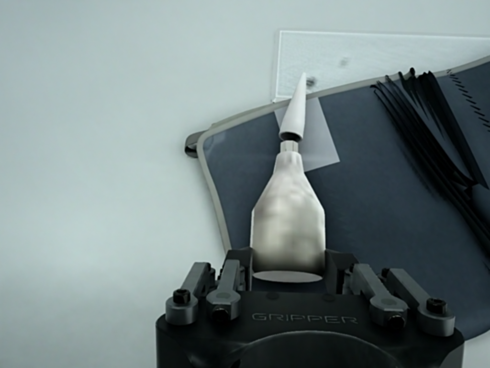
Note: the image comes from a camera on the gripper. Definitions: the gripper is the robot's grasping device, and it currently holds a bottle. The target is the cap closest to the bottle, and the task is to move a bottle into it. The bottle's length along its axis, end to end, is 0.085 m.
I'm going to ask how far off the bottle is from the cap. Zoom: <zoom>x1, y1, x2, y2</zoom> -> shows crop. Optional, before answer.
<zoom>230, 110, 330, 210</zoom>
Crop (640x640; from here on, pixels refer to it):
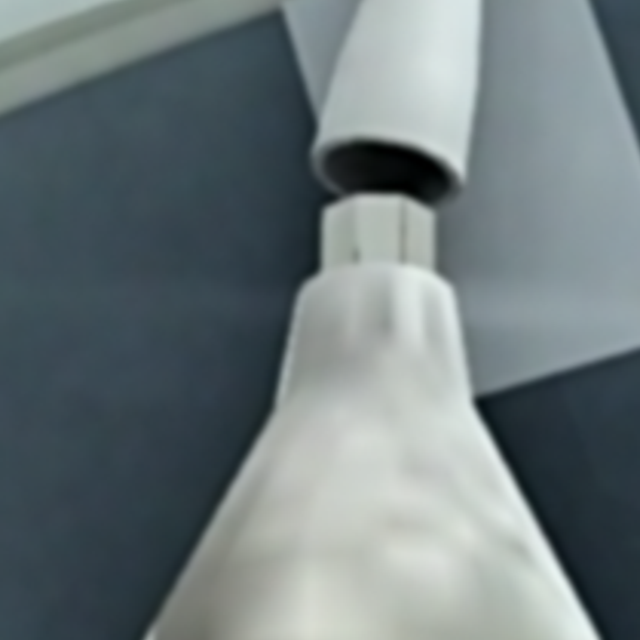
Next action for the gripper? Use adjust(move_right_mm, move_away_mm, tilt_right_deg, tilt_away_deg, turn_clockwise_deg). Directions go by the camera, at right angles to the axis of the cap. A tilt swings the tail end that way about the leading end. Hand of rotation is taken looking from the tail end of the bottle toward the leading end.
adjust(-0.2, -0.7, -10, 2, 0)
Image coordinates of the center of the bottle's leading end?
(377, 221)
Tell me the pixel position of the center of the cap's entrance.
(385, 174)
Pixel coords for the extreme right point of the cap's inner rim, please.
(450, 187)
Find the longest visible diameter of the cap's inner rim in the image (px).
130 px
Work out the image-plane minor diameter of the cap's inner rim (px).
61 px
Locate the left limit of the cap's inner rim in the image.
(321, 161)
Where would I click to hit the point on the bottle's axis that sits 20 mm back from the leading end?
(374, 400)
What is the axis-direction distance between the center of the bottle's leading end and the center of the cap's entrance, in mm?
5 mm
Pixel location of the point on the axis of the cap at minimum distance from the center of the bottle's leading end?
(376, 217)
